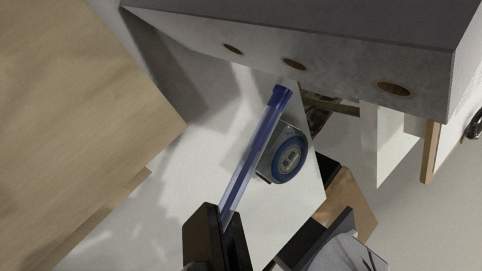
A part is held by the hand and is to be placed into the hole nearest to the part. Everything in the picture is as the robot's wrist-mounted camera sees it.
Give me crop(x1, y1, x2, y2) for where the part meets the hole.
crop(210, 10, 350, 150)
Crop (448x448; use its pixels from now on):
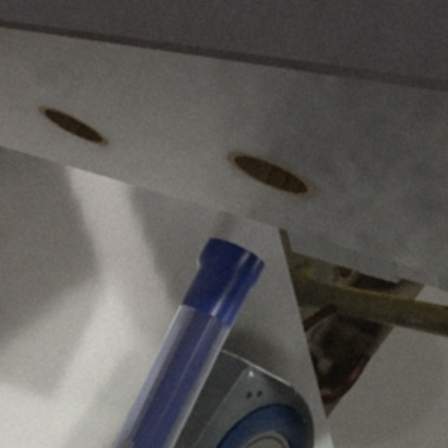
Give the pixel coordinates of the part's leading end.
(236, 252)
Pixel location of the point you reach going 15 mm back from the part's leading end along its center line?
(189, 349)
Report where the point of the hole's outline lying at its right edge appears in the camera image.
(307, 191)
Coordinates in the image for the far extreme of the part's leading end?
(233, 259)
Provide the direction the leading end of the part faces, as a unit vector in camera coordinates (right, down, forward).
[0.43, -0.90, -0.01]
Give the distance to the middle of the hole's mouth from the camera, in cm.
11.5 cm
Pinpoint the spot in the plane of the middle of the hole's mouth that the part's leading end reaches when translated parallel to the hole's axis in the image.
(269, 184)
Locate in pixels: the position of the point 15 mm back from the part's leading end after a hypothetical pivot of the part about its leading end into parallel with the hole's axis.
(189, 350)
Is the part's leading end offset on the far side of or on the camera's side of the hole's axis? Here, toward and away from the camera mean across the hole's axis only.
Far side
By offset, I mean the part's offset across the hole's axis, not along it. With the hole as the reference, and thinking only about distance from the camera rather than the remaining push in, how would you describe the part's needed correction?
Closer to the camera
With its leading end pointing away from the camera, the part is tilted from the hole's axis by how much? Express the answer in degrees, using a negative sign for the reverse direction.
4
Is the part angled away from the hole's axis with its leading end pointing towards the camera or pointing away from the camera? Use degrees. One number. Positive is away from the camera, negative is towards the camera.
4
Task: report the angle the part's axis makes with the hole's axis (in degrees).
4
